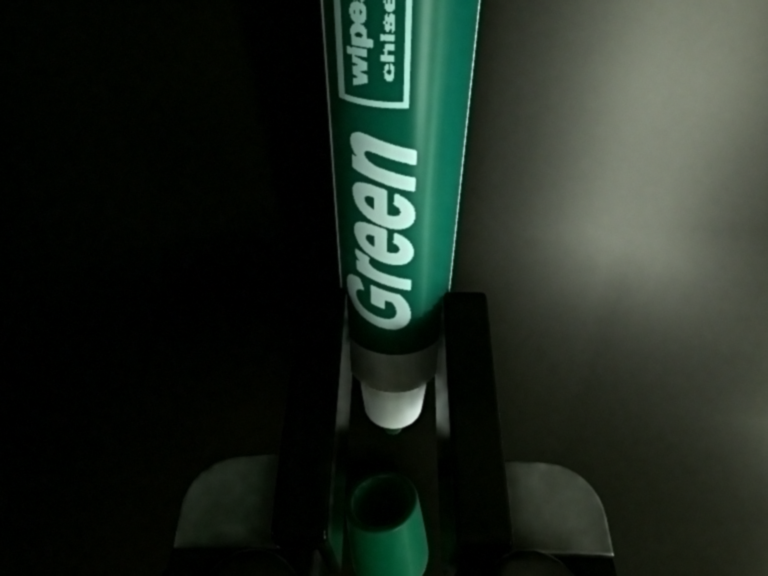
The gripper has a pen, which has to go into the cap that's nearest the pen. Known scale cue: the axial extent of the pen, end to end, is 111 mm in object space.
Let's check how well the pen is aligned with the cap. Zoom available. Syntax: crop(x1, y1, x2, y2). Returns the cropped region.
crop(220, 160, 630, 570)
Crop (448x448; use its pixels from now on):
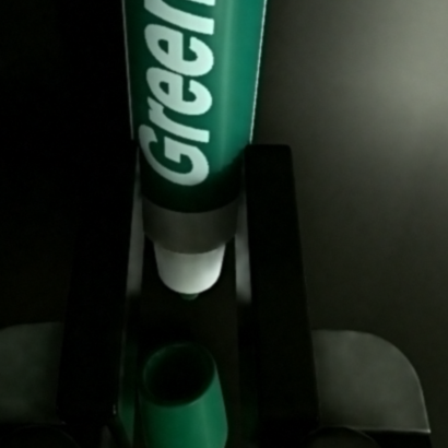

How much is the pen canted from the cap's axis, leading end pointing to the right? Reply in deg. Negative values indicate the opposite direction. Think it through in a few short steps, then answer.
Leading end at x=188, y=293
50 mm back along its center line: x=192, y=65
If it were straight, that would be at x=135, y=51
The difference has a component of 48.8 px to the right
At about 7.19 px/mm, that's 48.8 / 7.19 = 6.8 mm
Its back end leans asin(6.8 / 50) = 8° that way, so its leading end points to the left
=> -8

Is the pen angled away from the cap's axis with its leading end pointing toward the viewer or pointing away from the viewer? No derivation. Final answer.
away
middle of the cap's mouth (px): x=175, y=371
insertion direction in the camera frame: [0.16, 0.82, 0.54]
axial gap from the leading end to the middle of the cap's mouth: 20.3 mm
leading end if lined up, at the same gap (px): x=158, y=303
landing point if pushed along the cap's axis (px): x=203, y=362
